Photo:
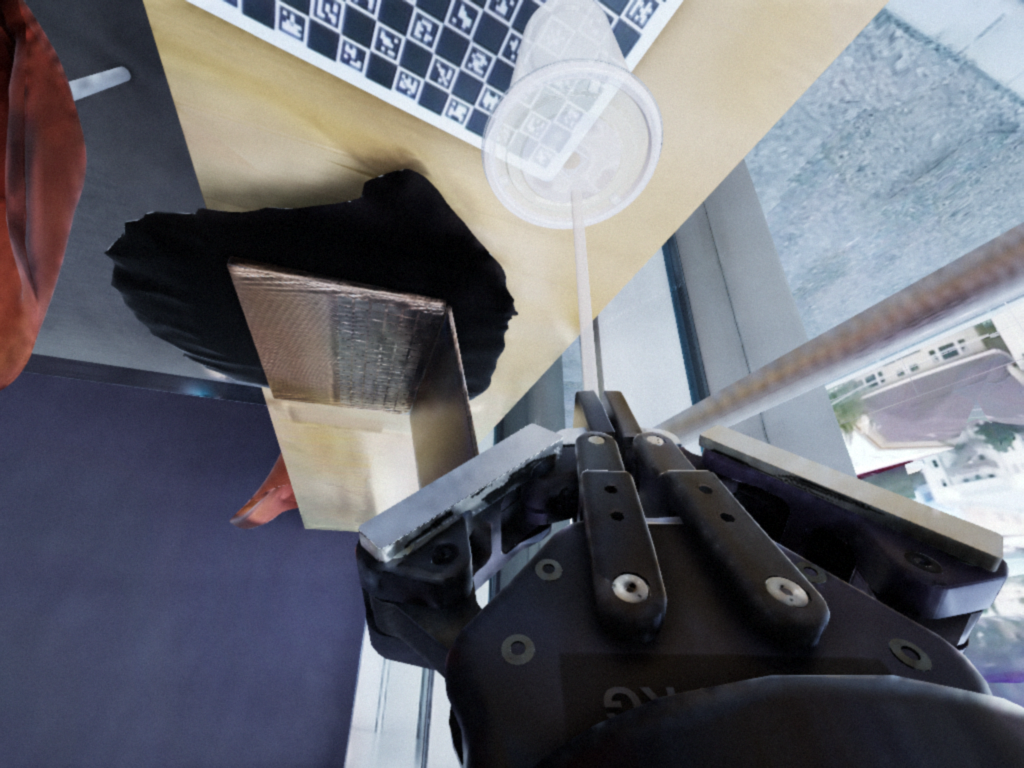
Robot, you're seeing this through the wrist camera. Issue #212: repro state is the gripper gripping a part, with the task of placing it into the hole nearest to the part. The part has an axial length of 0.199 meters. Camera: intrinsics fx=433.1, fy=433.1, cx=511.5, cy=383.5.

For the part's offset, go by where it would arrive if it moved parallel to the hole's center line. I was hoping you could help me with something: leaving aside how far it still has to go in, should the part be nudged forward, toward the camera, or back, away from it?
forward
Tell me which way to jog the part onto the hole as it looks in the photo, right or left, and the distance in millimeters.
Left, 3 millimeters
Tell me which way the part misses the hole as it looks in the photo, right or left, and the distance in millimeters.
Right, 3 millimeters
